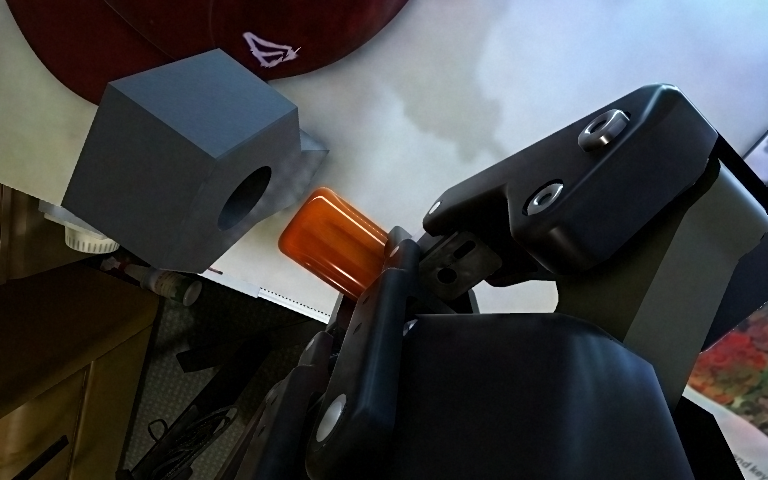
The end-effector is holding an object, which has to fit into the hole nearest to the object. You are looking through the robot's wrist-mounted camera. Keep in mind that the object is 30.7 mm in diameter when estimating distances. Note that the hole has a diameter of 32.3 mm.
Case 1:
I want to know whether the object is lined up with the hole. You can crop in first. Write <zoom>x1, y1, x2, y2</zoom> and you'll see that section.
<zoom>180, 40, 440, 300</zoom>
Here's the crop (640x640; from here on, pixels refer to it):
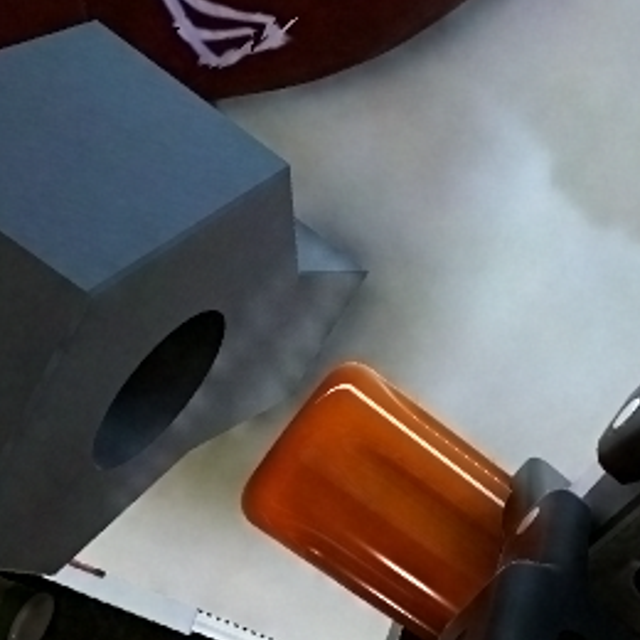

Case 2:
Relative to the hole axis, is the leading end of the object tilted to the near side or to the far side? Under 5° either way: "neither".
near side

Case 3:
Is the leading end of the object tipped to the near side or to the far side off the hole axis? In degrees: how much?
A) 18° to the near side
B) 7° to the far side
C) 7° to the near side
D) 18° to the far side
C

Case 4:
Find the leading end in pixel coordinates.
(288, 428)

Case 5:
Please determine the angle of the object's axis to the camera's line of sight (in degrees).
88

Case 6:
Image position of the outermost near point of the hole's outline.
(132, 372)

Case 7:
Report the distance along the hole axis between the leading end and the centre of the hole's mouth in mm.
21.6 mm

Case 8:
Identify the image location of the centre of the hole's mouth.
(162, 390)

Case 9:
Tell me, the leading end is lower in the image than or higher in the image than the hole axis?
higher

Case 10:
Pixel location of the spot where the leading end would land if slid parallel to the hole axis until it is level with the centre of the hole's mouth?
(172, 346)

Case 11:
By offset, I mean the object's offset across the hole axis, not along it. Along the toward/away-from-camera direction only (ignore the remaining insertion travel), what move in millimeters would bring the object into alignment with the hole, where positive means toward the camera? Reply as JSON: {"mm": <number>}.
{"mm": -9.5}

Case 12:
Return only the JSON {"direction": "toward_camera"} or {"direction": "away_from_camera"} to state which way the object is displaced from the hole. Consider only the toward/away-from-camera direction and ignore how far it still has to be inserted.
{"direction": "toward_camera"}

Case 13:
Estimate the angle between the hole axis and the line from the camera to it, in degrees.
73
